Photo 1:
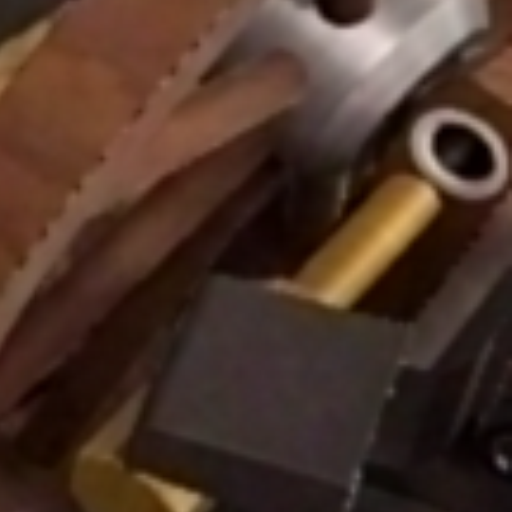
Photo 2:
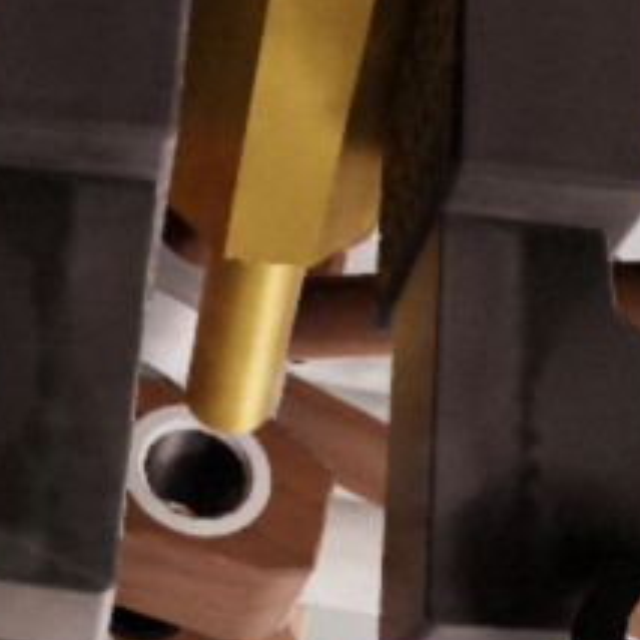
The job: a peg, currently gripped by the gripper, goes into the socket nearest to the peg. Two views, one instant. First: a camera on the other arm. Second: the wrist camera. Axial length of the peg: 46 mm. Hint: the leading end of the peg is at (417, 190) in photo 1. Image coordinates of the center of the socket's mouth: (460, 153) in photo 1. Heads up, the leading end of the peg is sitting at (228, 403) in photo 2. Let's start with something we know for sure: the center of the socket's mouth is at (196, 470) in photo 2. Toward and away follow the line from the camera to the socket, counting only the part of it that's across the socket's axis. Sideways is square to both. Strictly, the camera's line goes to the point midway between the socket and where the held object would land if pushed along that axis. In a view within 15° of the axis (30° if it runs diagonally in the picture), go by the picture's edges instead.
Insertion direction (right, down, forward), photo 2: [-0.26, 0.68, 0.69]
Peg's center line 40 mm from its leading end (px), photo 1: (162, 461)
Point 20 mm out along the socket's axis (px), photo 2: (283, 253)
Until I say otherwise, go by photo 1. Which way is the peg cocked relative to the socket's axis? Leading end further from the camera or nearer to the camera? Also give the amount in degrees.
Nearer, 5 degrees
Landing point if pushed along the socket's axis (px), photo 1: (464, 154)
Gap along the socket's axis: 7 mm
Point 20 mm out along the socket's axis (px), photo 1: (327, 255)
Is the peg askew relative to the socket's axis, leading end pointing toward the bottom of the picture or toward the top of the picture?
Up
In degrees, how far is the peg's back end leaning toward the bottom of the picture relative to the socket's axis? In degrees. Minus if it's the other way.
7
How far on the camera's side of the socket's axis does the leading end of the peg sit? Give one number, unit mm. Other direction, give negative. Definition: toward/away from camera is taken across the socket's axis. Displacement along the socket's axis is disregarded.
0
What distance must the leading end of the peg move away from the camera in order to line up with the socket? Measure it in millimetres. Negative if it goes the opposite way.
0
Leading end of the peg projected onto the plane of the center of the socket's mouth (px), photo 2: (199, 475)
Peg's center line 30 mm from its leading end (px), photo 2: (299, 44)
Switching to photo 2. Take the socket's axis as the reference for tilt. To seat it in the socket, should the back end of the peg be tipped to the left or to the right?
right
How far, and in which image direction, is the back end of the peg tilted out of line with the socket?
6° to the left
